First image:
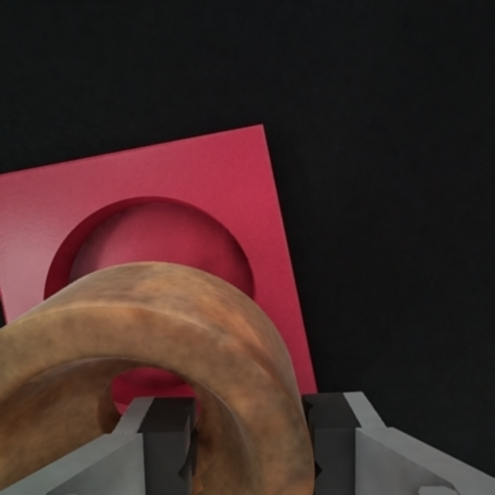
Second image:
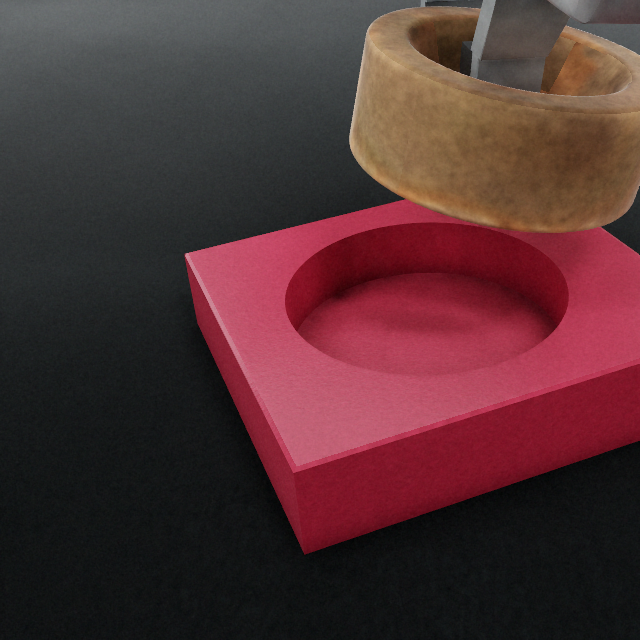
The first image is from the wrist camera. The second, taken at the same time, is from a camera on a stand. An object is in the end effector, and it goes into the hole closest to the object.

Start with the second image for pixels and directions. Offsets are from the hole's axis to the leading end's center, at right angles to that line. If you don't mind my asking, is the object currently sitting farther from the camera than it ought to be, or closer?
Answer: farther
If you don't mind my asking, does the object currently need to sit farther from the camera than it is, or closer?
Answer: closer
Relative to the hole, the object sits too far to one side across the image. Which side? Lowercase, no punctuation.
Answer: right
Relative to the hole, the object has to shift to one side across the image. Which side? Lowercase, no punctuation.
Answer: left
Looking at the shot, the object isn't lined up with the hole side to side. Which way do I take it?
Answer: Left
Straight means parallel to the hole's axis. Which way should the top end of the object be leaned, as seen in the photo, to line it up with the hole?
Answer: Left
